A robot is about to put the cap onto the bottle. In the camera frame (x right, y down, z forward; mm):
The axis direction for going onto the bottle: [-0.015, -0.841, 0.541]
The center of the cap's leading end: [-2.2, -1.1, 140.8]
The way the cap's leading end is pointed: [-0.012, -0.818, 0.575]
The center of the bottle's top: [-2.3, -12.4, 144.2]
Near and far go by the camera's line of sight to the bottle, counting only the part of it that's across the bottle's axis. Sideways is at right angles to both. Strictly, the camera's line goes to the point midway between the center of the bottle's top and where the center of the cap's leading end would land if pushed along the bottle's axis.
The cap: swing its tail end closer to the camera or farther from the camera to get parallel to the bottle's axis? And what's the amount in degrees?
farther, 2°
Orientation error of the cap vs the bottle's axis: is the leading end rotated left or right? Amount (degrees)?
0°
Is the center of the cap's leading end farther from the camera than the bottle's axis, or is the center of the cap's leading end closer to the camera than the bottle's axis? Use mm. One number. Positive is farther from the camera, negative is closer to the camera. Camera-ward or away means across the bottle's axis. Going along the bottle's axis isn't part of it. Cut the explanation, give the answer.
3.3
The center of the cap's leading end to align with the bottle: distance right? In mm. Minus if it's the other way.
0.1
